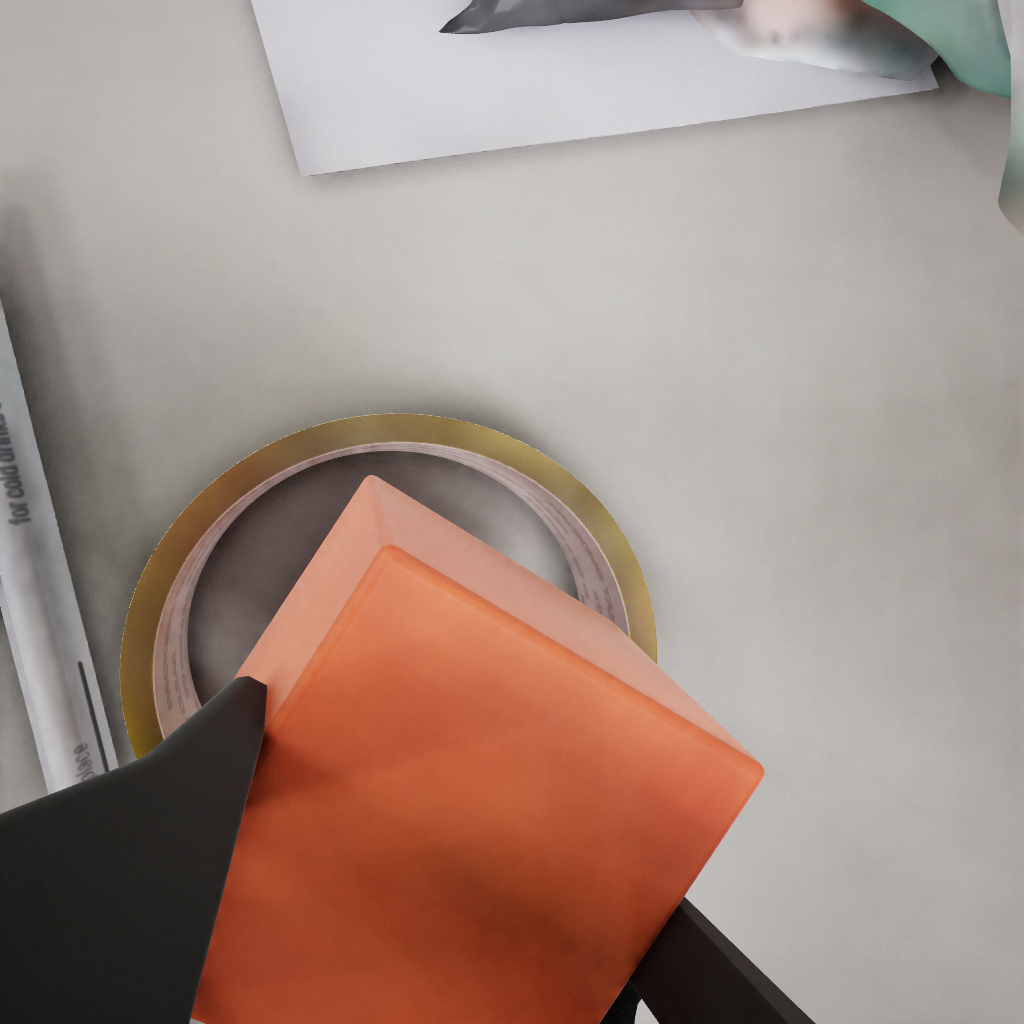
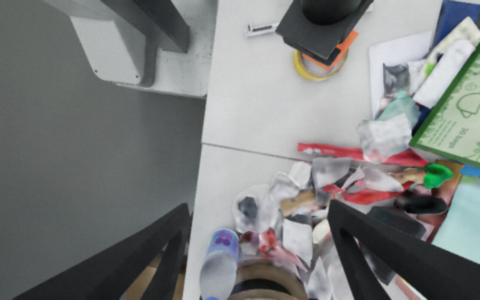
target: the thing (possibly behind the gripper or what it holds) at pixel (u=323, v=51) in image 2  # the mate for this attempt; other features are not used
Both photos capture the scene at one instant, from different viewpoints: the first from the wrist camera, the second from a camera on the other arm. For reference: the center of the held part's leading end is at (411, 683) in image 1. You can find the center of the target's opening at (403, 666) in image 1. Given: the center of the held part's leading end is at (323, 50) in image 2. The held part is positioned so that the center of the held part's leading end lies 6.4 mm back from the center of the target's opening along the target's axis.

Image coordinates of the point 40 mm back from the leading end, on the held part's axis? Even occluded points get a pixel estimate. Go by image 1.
(440, 822)
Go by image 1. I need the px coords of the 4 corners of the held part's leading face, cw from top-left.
(363, 468), (619, 622), (454, 875), (186, 749)
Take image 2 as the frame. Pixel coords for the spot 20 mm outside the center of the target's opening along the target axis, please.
(327, 46)
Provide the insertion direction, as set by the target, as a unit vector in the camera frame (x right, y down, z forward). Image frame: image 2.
[0.04, -0.17, 0.98]
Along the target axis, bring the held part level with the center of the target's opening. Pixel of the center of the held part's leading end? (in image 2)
(322, 51)
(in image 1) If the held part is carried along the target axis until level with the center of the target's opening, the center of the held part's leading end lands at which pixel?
(409, 673)
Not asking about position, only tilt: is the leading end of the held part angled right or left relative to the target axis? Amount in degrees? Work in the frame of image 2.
Right, 8.1°
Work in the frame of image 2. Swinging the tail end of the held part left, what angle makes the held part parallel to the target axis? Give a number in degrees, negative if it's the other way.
-8.1
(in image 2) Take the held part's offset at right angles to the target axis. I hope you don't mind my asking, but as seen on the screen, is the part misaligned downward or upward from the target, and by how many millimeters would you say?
Downward, 1 mm
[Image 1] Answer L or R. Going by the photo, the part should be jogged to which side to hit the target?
L
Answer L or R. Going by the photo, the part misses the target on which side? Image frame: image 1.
R
